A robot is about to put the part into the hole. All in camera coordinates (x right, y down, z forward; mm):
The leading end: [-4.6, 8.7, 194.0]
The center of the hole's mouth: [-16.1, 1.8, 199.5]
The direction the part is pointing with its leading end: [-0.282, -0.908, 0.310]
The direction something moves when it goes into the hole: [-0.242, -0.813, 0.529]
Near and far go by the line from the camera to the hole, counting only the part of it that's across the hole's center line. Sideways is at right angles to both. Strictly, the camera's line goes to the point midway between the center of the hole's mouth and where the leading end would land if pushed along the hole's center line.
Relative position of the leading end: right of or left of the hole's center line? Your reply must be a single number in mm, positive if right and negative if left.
9
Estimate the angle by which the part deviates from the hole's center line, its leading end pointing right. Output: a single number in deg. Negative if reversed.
-2
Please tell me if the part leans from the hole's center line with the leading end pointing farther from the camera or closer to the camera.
Closer
